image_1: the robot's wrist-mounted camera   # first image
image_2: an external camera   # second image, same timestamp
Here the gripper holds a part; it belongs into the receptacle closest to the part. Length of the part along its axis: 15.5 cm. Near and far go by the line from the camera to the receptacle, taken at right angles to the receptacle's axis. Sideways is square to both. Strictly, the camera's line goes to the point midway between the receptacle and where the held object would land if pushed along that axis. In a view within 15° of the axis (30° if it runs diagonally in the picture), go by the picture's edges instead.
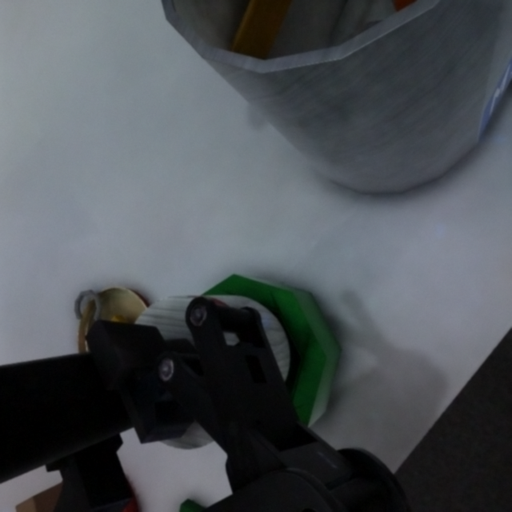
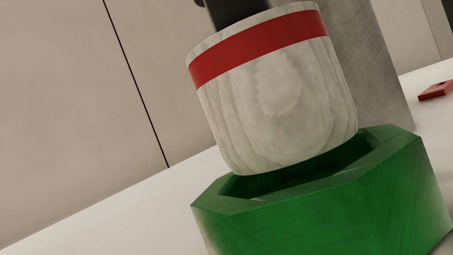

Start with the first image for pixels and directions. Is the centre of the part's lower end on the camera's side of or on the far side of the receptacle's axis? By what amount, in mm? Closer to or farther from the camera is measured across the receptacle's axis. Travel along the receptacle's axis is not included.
Camera's side, 3.2 mm

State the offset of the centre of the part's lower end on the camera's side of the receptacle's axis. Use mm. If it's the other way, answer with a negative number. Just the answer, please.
3.2
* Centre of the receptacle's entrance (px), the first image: (240, 360)
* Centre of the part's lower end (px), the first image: (240, 352)
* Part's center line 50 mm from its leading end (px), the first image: (170, 372)
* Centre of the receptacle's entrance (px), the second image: (293, 162)
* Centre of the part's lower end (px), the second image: (292, 150)
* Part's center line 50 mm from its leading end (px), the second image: (245, 27)
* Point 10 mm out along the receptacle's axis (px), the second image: (284, 137)
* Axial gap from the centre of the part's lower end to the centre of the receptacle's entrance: 3.7 mm
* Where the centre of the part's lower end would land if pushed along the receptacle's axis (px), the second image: (295, 159)
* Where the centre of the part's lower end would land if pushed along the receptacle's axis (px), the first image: (244, 351)

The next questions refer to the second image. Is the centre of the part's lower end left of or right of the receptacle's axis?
Right

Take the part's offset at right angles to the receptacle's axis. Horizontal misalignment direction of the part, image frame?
right
